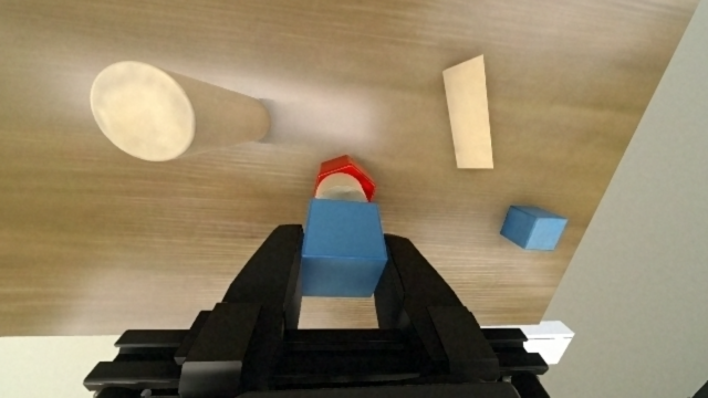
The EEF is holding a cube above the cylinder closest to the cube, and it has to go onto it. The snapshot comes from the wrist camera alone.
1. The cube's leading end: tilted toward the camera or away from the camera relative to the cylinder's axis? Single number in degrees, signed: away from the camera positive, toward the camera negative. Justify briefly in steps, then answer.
If it were straight, the cube would be seen about 26° from end-on
It's seen about 47° from end-on
Its tail end leans 47 - 26 = 21° away from the camera, so its leading end points toward the camera
Final answer: -21

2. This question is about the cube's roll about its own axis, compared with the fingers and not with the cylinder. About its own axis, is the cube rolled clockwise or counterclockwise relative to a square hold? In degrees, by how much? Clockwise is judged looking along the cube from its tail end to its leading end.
clockwise, 1 degree

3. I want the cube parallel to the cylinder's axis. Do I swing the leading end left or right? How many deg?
left, 5 degrees

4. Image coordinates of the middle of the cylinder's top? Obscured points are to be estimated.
[342, 213]

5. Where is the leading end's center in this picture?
[341, 222]

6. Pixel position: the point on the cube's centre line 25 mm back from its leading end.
[341, 271]

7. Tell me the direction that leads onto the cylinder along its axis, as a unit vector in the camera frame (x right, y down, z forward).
[-0.10, -0.33, 0.94]

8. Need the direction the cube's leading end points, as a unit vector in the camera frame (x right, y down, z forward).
[-0.05, -0.65, 0.76]

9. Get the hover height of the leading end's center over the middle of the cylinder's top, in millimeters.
9.6 mm

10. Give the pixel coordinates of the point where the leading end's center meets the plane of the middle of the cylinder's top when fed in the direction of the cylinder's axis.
[340, 214]

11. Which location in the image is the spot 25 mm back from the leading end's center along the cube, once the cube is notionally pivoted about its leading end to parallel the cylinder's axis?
[344, 253]
